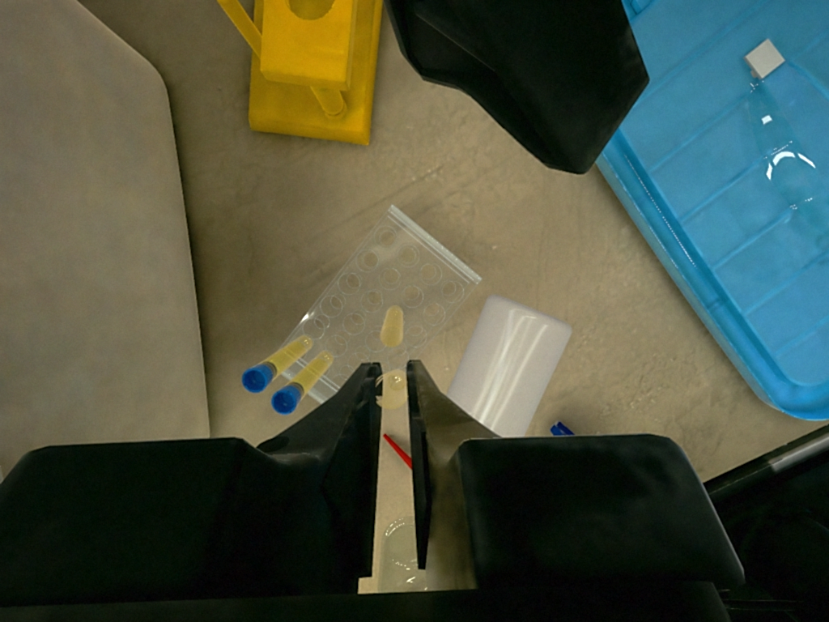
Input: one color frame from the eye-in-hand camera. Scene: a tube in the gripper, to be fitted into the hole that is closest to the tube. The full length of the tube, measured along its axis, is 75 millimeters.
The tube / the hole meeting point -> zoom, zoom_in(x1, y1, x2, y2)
zoom_in(320, 320, 460, 460)
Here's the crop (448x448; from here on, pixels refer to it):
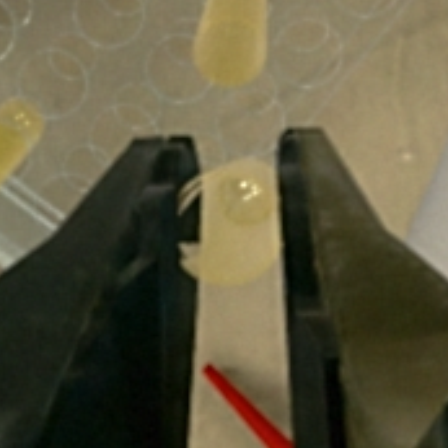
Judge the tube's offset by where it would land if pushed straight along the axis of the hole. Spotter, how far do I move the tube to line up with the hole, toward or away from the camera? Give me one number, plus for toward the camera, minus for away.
-2.5 mm
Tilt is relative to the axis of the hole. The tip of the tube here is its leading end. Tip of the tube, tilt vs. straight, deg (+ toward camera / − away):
-15.8°
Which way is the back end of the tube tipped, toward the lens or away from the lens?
Toward the lens
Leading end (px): (248, 192)
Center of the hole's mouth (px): (250, 123)
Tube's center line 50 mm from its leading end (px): (236, 212)
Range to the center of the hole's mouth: 26.0 cm
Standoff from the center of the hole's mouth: 50.9 mm
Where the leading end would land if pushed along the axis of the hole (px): (253, 112)
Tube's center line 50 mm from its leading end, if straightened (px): (241, 322)
